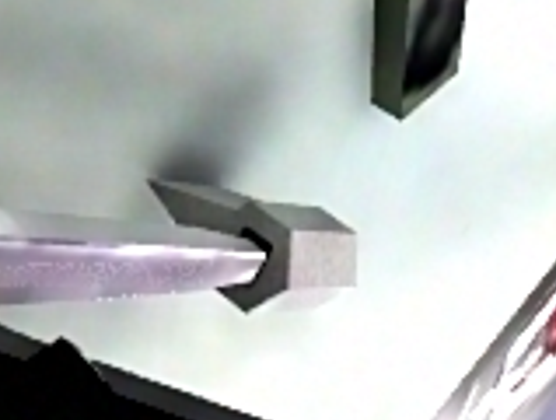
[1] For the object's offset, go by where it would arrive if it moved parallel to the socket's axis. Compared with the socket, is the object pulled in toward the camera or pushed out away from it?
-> Pulled in
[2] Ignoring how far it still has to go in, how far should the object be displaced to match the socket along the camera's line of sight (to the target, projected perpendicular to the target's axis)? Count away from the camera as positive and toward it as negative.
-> +3.6 mm
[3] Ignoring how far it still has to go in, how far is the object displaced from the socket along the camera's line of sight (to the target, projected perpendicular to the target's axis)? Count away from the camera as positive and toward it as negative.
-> -3.6 mm
